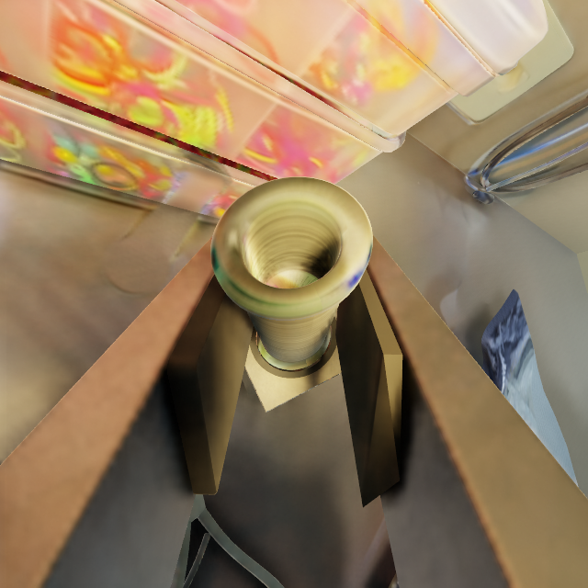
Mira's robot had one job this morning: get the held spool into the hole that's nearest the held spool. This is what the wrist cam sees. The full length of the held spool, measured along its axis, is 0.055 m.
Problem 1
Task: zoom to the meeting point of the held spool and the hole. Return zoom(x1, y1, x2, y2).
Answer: zoom(210, 230, 400, 420)
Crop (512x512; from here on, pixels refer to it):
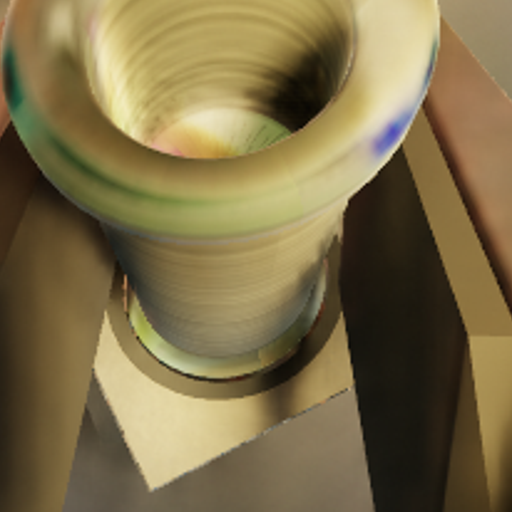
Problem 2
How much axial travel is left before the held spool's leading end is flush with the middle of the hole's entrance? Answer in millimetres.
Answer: Unclear when looking along the axis: probably 2 to 13 mm. A side view would settle it.
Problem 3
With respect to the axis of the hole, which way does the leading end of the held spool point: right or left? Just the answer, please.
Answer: right
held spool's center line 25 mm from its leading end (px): (215, 224)
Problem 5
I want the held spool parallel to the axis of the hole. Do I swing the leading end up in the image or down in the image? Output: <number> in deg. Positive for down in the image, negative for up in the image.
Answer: -8
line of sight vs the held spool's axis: 10°
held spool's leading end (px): (225, 282)
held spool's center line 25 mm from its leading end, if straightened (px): (245, 267)
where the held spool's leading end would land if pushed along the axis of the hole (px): (222, 284)
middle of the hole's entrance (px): (227, 283)
